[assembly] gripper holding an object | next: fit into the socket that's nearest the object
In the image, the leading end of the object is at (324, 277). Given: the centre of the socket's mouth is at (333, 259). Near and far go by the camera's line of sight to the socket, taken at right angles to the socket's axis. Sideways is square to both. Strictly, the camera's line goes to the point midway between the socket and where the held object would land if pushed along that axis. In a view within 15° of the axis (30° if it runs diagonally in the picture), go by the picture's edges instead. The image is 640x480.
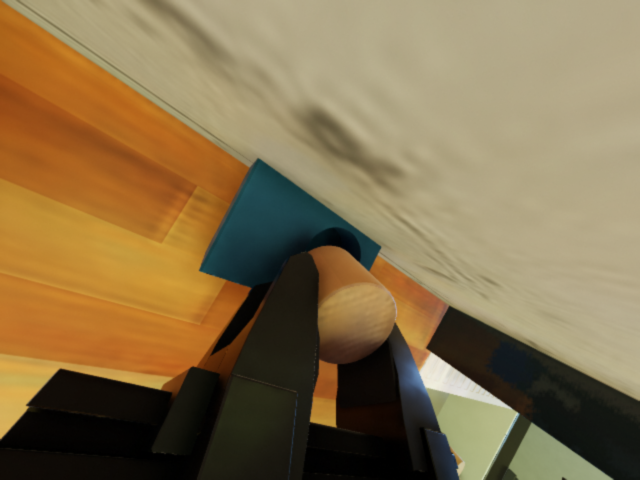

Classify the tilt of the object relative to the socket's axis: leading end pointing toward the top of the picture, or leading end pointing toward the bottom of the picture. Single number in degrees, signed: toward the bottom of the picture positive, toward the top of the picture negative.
-10

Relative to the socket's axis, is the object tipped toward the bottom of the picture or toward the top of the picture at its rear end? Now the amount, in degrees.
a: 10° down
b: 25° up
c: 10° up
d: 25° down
a

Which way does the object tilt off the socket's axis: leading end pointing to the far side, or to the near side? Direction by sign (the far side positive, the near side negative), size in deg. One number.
3

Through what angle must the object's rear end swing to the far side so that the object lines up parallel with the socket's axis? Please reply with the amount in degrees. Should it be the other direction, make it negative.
3

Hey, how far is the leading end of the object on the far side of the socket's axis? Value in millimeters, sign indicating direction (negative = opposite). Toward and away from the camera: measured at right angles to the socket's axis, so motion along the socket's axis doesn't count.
-2.1

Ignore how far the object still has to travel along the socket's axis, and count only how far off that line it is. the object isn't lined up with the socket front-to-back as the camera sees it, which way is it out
forward, toward the camera

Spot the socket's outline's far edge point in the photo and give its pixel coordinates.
(353, 275)

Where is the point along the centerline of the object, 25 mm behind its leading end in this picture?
(348, 317)

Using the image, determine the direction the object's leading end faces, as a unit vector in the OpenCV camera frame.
[-0.27, -0.32, 0.91]

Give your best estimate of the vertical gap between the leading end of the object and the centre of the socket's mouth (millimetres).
5.4 mm

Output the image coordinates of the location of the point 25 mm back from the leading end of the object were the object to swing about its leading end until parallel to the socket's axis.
(360, 307)

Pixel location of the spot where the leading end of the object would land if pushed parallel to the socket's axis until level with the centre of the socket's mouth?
(319, 272)

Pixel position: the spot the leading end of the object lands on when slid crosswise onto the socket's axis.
(339, 263)
